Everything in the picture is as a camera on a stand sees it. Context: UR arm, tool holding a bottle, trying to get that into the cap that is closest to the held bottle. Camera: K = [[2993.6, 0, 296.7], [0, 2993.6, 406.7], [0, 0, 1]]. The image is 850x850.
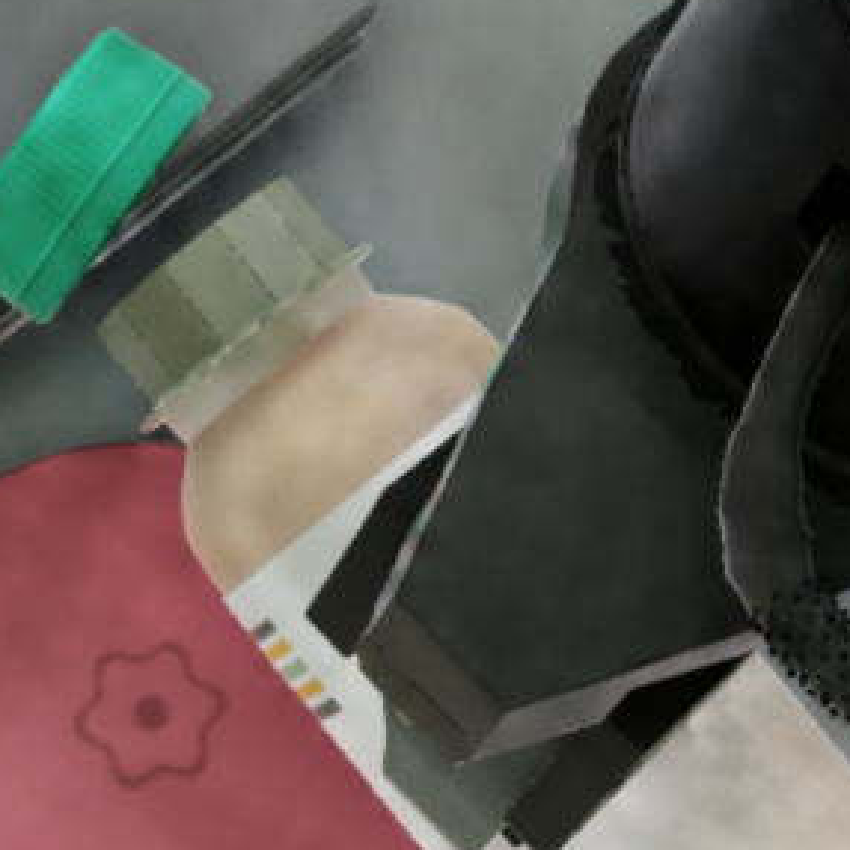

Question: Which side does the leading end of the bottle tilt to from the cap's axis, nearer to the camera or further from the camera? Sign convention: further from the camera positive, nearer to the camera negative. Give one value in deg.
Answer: 6
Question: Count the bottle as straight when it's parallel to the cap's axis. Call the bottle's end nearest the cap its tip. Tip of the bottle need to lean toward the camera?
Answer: Yes
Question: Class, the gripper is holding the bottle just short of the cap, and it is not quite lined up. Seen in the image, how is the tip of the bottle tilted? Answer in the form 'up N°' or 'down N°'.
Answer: up 15°
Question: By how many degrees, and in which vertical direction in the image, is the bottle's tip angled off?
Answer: 15° up
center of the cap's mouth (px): [128, 210]
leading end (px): [190, 255]
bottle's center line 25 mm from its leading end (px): [304, 395]
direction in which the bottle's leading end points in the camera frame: [-0.63, -0.77, 0.03]
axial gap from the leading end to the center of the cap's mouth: 10.8 mm
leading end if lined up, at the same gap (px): [190, 255]
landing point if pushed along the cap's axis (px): [127, 210]
